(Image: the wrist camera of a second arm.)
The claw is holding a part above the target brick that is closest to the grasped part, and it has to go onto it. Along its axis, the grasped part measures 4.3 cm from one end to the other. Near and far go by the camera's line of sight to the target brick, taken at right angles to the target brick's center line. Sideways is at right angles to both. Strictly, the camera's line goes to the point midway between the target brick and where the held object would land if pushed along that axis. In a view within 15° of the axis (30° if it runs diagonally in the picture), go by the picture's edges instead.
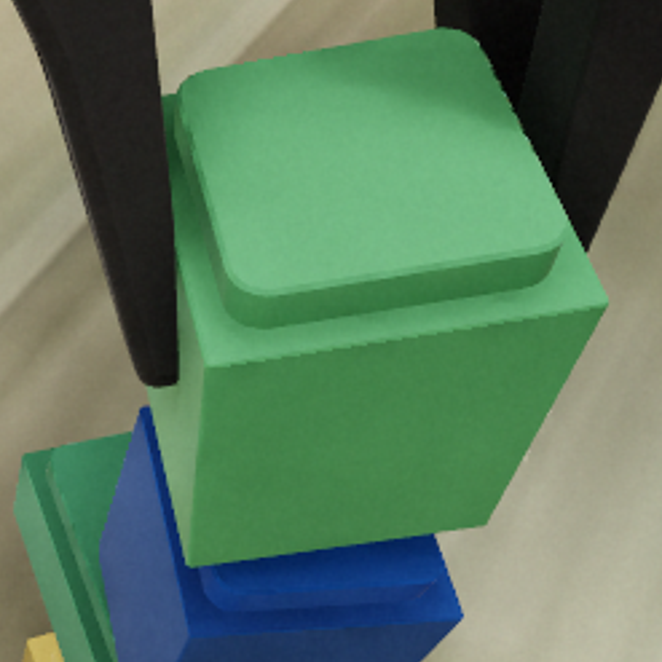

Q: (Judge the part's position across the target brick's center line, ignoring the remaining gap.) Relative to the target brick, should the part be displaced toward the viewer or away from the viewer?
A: Toward the viewer
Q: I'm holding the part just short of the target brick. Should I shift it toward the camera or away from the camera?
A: I should shift it toward the camera.
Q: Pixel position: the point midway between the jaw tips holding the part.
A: (329, 345)
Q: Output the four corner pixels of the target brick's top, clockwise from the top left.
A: (170, 398), (384, 386), (454, 581), (217, 596)
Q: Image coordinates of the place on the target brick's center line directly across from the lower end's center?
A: (319, 462)
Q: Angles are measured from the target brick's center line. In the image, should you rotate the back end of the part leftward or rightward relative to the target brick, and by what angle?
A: Rightward, 7°
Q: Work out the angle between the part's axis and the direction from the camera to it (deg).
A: 33 deg
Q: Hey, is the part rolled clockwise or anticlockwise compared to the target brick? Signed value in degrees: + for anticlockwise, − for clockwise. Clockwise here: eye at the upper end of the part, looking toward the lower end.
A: 0
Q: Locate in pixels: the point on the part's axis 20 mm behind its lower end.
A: (322, 320)
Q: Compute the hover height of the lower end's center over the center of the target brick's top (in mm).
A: 5 mm
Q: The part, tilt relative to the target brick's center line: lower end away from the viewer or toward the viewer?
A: away
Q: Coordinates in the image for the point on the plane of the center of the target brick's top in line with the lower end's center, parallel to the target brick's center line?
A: (285, 452)
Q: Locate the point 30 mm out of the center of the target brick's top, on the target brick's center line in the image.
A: (398, 320)
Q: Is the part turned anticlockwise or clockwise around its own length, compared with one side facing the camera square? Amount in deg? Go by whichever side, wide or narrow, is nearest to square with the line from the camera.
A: anticlockwise, 24 deg
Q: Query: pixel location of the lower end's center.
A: (297, 427)
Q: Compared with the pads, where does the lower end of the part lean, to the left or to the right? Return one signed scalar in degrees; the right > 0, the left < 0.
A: -1
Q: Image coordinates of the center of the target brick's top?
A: (305, 485)
